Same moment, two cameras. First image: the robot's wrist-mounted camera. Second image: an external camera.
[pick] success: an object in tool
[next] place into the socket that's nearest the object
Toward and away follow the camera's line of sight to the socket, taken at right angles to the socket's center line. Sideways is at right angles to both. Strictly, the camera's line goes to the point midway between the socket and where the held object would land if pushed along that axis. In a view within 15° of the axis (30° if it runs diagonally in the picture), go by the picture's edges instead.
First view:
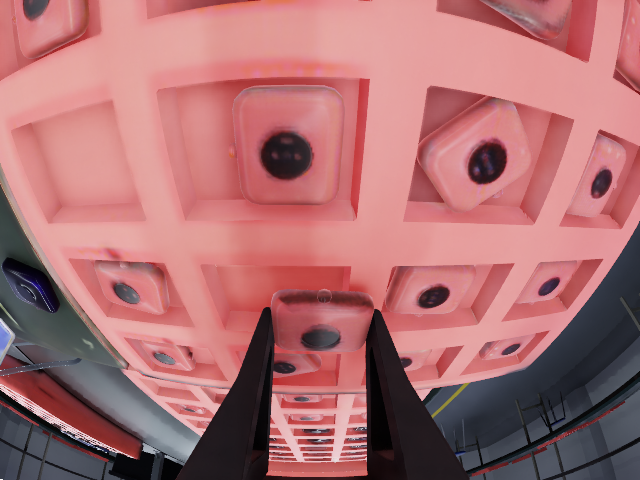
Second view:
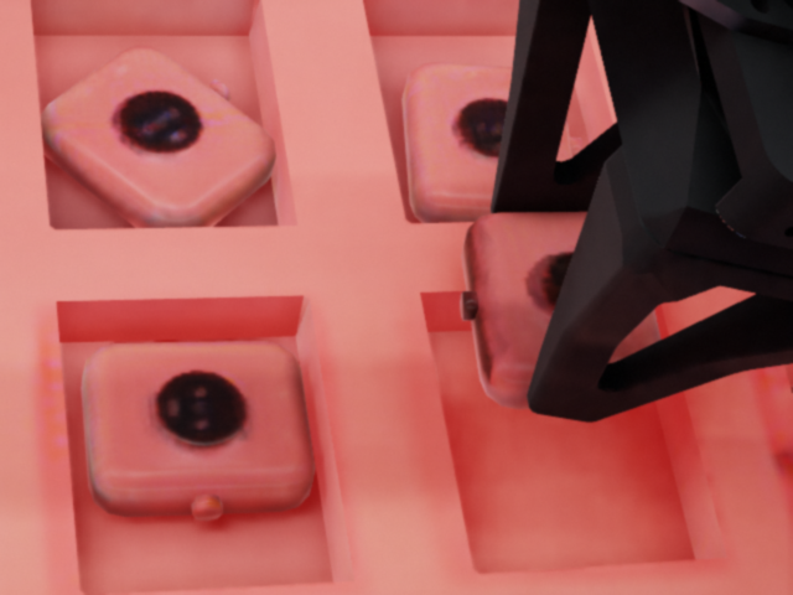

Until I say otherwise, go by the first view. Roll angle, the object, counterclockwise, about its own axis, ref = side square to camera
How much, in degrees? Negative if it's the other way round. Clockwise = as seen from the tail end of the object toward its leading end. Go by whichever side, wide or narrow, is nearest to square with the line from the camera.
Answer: -4.5
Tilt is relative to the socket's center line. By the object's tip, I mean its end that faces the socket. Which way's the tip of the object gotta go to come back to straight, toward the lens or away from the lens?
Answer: Toward
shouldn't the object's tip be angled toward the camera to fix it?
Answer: yes
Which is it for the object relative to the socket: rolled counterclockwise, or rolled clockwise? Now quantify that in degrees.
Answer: Clockwise, 2.6°
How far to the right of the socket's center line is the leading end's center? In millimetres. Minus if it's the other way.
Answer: 18.8
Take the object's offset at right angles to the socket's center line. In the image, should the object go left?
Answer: Yes
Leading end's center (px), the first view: (320, 316)
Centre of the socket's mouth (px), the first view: (278, 303)
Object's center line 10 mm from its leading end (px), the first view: (321, 334)
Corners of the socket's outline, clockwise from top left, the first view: (199, 263), (352, 265), (343, 333), (223, 330)
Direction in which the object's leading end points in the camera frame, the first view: [-0.01, -0.59, 0.81]
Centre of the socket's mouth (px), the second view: (569, 422)
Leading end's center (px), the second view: (558, 319)
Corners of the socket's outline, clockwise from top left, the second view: (418, 291), (655, 285), (729, 561), (473, 574)
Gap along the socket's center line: 6.7 mm
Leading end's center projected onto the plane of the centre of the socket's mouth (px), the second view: (550, 339)
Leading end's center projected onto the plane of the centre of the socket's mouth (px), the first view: (320, 303)
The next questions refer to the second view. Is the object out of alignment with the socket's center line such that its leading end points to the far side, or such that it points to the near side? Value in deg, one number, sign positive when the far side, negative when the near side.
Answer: 2.0
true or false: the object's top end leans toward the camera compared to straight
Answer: true
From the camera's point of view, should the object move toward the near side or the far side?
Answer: Toward the near side.
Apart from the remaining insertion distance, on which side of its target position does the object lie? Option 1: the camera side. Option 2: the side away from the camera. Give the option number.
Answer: 2
